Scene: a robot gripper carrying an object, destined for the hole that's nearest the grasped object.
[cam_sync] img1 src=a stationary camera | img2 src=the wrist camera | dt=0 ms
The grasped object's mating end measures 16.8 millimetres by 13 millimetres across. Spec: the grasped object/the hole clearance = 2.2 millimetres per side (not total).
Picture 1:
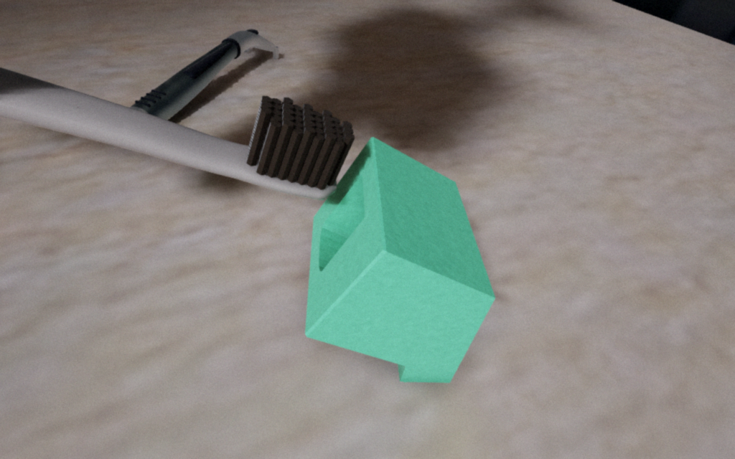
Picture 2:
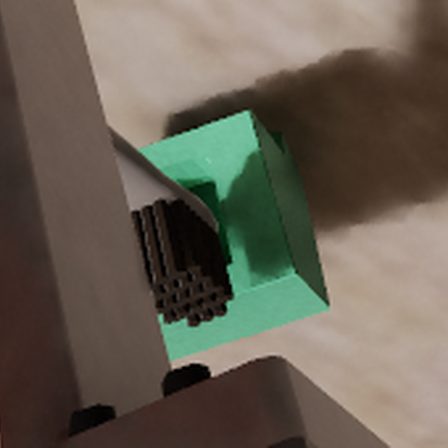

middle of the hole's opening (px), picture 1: (340, 223)
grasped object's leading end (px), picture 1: (345, 162)
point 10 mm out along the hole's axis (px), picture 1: (303, 207)
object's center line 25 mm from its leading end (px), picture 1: (231, 131)
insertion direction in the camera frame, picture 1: [0.84, 0.37, 0.40]
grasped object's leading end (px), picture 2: (203, 279)
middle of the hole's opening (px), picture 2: (176, 221)
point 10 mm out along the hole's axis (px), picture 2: (158, 205)
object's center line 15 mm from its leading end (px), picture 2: (165, 245)
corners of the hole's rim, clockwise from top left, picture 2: (119, 182), (207, 151), (236, 262), (144, 293)
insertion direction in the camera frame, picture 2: [0.30, 0.44, 0.85]
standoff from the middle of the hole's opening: 7 mm
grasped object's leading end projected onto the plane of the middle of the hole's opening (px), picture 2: (214, 287)
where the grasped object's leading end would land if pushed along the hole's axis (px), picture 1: (369, 175)
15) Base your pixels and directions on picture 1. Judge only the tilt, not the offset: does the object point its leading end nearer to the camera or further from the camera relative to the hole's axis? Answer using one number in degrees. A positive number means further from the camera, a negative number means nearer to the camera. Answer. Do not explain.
-1
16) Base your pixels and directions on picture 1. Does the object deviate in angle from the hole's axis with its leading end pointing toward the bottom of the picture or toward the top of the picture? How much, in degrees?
11 degrees up
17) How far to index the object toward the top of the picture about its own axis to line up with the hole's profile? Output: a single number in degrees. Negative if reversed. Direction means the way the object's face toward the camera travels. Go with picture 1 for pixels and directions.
-2
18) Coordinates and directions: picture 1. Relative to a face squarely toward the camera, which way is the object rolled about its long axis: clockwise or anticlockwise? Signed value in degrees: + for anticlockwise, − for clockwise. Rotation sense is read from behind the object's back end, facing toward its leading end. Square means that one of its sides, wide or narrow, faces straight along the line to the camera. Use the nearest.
-31
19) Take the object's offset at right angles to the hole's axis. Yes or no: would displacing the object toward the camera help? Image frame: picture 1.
No
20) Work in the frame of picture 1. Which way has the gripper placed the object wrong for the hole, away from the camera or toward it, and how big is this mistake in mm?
Toward the camera, 4 mm.
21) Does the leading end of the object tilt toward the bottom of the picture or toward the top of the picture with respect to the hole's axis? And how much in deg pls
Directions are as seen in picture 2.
8 degrees down
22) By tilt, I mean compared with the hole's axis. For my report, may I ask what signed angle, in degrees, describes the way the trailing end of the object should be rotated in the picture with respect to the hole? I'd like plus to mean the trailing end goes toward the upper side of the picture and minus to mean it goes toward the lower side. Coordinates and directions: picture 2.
-8°
